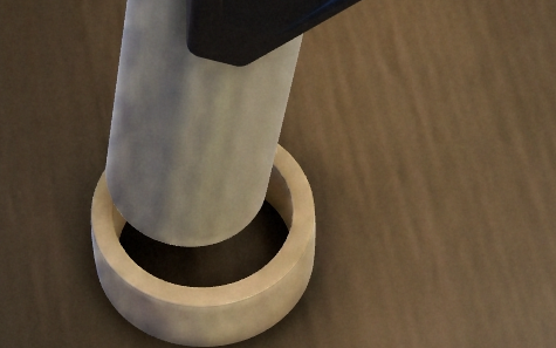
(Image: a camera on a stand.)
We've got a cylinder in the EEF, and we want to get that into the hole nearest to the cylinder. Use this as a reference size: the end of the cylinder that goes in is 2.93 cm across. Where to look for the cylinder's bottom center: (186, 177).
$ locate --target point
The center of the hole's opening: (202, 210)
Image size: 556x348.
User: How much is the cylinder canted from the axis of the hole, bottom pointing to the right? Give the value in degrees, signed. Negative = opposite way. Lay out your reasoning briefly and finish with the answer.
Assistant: Bottom at (186, 177)
30 mm back along its center line: (203, 88)
If it were straight, that would be at (180, 78)
The difference has a component of 22.2 px to the right
At about 5.86 px/mm, that's 22.2 / 5.86 = 3.8 mm
Its top leans asin(3.8 / 30) = 7° that way, so its bottom points to the left
Answer: -7
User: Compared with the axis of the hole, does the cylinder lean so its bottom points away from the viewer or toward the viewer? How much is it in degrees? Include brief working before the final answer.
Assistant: If it were straight, the cylinder would be seen about 34° from end-on
It's seen about 31° from end-on
Its top leans 34 - 31 = 3° toward the viewer, so its bottom points away from the viewer
Answer: Away, 3°
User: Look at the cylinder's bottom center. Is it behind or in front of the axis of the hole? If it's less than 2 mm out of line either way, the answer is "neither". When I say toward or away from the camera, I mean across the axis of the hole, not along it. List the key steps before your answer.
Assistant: Bottom at (186, 177), hole at (202, 210)
Gap along the axis ≈ 5.2 mm
Pushed straight in, it lands at (187, 193)
Its miss has a component of 17.5 px away from the viewer
Scale that way ≈ 4.58 px/mm
Offset = 17.5 / 4.58 = 3.8 mm
Answer: Behind
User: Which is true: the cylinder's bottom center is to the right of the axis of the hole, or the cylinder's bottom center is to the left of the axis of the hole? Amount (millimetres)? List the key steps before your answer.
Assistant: Bottom at (186, 177), hole at (202, 210)
Gap along the axis ≈ 5.2 mm
Pushed straight in, it lands at (187, 193)
Its miss has a component of 14.4 px to the left
Scale that way ≈ 5.52 px/mm
Offset = 14.4 / 5.52 = 2.6 mm
Answer: Left, 2.6 mm
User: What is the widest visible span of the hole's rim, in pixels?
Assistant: 180 px
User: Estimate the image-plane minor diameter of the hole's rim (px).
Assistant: 149 px
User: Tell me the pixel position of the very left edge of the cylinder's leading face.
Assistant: (105, 176)
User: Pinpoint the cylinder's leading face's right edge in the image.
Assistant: (267, 177)
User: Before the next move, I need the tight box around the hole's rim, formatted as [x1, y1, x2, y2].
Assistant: [113, 136, 291, 285]
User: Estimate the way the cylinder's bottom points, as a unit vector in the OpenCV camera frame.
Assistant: [-0.15, 0.52, 0.84]
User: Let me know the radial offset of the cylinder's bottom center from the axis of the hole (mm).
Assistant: 4.6 mm
